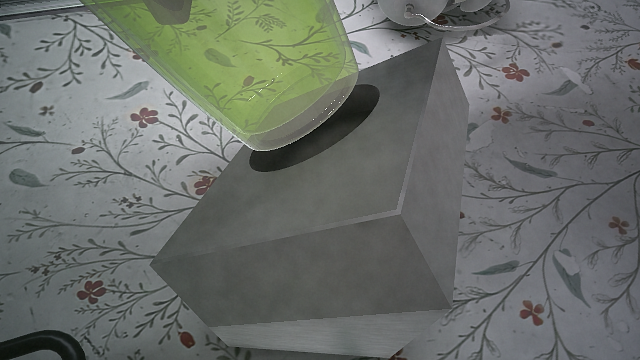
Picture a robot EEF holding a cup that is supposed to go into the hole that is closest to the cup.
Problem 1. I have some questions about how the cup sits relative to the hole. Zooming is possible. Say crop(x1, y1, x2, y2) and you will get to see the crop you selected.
crop(140, 0, 440, 300)
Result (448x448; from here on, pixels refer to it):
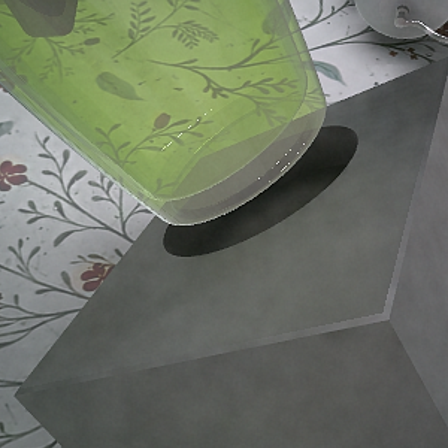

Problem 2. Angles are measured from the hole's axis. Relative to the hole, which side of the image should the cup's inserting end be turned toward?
Left

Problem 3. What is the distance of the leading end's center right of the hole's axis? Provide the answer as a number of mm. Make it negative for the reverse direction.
+0.6

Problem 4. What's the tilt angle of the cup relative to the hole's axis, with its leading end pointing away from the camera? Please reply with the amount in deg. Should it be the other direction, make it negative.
+6
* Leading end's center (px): [241, 157]
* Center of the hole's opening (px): [256, 186]
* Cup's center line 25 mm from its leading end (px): [192, 91]
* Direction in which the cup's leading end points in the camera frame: [0.54, 0.67, 0.51]
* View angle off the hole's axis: 71°
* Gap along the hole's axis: 10.7 mm
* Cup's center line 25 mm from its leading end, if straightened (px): [198, 84]
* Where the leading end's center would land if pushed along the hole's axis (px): [258, 185]
